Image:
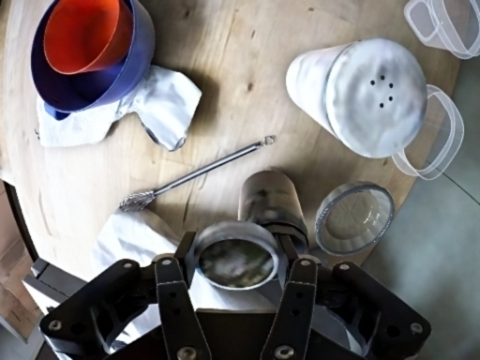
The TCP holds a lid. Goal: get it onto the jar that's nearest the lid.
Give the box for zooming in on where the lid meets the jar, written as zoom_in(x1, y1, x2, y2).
zoom_in(110, 130, 340, 360)
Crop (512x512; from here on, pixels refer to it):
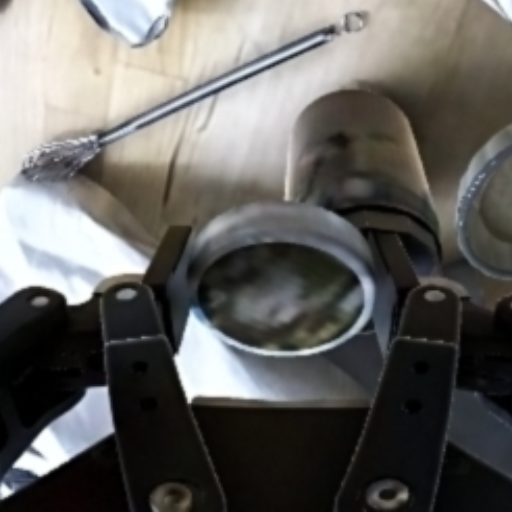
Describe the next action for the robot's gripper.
Shift the lid 25.5 mm right and 10.7 mm to the far side. Then guide it straight on.
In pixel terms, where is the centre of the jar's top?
(366,286)
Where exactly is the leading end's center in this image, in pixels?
(281,272)
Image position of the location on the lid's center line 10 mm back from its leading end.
(280,298)
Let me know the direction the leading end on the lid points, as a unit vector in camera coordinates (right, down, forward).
[0.02, -0.47, 0.88]
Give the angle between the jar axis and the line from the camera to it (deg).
47
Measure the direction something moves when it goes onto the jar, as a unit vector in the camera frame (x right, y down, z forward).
[0.04, -0.46, 0.89]
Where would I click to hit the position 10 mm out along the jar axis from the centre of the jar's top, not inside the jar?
(369,311)
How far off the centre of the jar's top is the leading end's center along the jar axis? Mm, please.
3.4 mm
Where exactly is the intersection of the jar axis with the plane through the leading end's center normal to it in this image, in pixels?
(367,294)
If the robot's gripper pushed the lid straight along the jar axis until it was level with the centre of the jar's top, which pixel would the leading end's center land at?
(282,264)
